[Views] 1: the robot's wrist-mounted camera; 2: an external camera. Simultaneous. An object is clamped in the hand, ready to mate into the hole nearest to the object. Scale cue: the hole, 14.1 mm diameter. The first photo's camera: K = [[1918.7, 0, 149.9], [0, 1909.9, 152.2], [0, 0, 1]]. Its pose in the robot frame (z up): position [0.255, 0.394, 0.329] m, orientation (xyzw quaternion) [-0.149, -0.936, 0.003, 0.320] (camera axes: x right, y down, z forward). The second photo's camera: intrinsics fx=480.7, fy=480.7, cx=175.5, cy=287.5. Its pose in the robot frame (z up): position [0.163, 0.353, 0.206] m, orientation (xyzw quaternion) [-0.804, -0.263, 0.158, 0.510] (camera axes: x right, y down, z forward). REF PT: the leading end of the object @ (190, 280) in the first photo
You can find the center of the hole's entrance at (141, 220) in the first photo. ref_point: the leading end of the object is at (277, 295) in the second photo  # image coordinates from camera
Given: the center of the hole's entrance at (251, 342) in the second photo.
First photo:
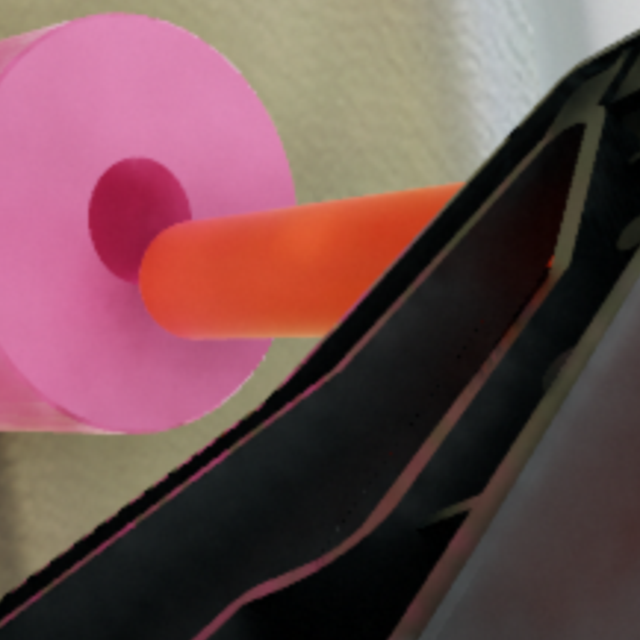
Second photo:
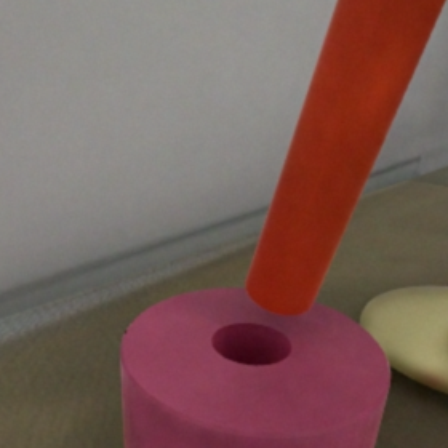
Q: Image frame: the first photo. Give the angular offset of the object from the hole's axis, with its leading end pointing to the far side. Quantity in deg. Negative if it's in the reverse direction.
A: 14
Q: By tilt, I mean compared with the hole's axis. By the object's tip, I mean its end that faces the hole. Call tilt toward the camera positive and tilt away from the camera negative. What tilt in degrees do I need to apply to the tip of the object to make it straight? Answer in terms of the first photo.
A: +14°
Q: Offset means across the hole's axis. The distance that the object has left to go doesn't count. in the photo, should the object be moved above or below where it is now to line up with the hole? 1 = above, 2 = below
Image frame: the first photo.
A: 1
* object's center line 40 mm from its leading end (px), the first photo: (372, 265)
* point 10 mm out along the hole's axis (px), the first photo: (197, 213)
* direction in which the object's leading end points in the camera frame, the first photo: [-0.38, 0.09, 0.92]
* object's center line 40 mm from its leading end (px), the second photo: (366, 59)
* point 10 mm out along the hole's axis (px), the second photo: (256, 292)
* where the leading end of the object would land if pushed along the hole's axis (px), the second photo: (273, 328)
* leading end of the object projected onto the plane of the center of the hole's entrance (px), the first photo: (151, 283)
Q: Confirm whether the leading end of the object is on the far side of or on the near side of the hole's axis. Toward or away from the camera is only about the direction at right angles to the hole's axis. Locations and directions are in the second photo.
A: far side
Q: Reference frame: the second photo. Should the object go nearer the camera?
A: Yes
